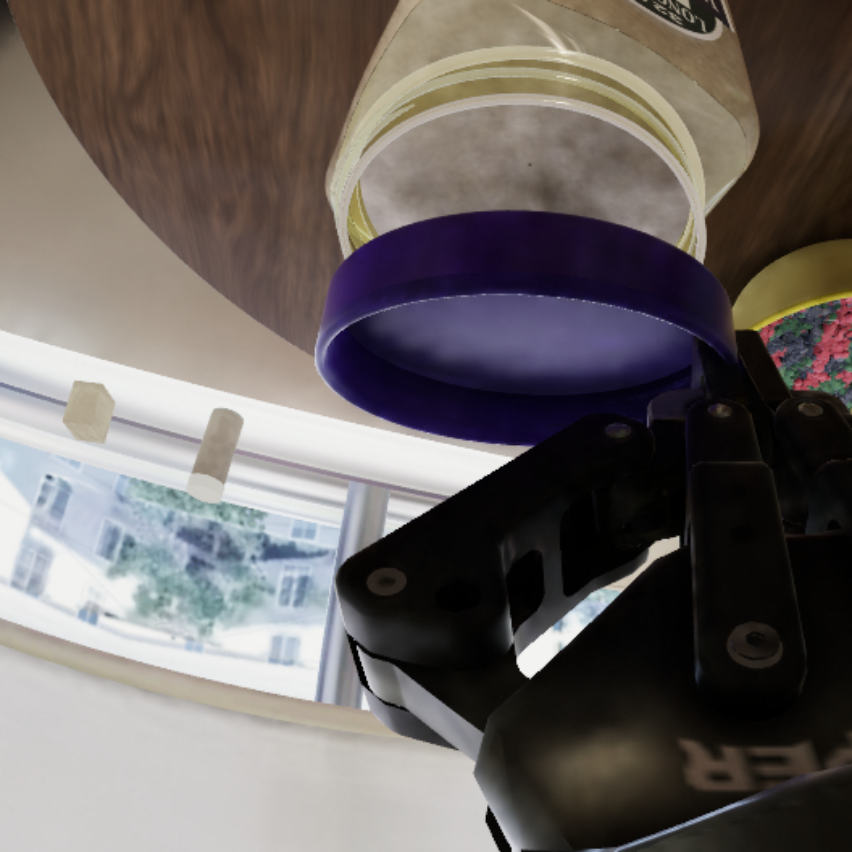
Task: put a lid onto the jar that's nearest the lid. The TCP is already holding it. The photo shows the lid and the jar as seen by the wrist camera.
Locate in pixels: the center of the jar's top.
x=519, y=253

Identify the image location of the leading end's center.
x=530, y=320

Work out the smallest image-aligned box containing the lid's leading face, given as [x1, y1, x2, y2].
[329, 206, 731, 389]

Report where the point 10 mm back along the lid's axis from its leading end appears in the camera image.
x=528, y=360

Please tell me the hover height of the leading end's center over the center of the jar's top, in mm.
14

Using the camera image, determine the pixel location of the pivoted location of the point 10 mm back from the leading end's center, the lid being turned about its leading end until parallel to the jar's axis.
x=527, y=354

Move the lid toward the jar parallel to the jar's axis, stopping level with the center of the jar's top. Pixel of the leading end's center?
x=534, y=276

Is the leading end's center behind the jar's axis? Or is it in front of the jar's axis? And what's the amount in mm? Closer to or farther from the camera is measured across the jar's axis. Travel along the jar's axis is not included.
8 mm behind

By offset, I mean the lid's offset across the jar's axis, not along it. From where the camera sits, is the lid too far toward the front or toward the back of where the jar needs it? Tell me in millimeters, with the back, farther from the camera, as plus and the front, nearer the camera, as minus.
+8 mm

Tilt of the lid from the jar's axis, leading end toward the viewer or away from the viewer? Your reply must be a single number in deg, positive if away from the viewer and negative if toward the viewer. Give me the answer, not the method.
-14

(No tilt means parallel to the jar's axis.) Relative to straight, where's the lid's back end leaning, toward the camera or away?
It's leaning away from the camera.

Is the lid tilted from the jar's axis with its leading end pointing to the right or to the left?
Left

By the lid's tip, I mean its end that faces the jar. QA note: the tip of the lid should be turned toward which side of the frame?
Right

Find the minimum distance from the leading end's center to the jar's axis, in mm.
9
